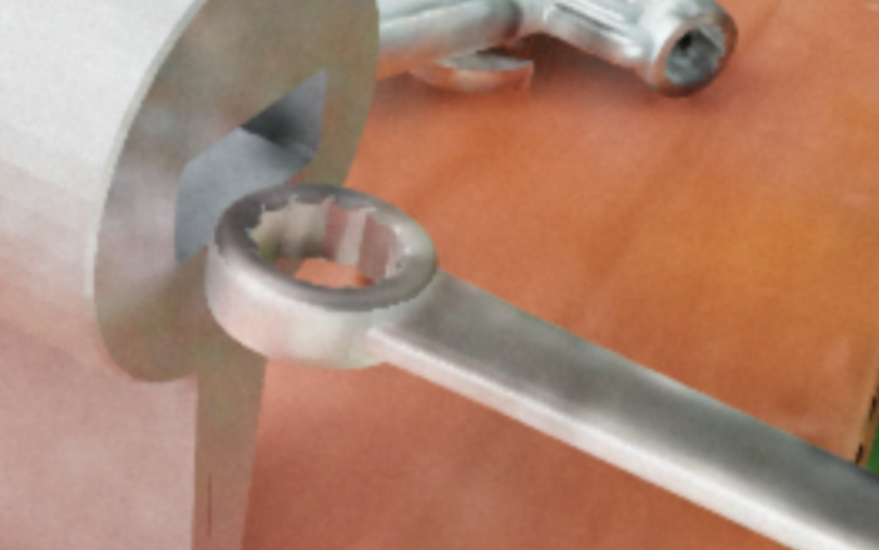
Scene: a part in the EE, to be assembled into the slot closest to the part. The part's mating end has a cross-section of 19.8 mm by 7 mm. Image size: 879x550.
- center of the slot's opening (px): [255, 162]
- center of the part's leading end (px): [227, 227]
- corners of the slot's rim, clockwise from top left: [177, 170], [329, 63], [318, 155], [172, 271]
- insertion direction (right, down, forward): [-0.89, -0.38, 0.26]
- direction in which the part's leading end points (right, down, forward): [-0.89, -0.38, 0.25]
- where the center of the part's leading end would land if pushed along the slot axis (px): [208, 218]
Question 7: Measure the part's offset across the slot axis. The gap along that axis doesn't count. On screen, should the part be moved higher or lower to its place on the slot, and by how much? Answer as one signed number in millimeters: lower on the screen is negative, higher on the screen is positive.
+6.4 mm
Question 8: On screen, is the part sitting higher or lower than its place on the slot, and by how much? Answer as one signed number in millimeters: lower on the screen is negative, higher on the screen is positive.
-6.4 mm
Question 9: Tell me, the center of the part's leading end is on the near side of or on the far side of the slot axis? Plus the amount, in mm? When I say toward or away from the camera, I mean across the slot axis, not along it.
3.7 mm to the near side
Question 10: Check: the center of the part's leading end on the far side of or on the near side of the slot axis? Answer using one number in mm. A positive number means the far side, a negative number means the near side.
-3.7
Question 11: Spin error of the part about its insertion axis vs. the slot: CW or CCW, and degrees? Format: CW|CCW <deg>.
CW 5
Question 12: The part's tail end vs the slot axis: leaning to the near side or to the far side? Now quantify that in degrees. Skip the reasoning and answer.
1 degree to the far side
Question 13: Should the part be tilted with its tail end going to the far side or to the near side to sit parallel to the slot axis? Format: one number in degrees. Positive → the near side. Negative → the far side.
1
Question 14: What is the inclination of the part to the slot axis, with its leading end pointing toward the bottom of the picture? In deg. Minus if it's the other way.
0
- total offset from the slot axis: 7.4 mm
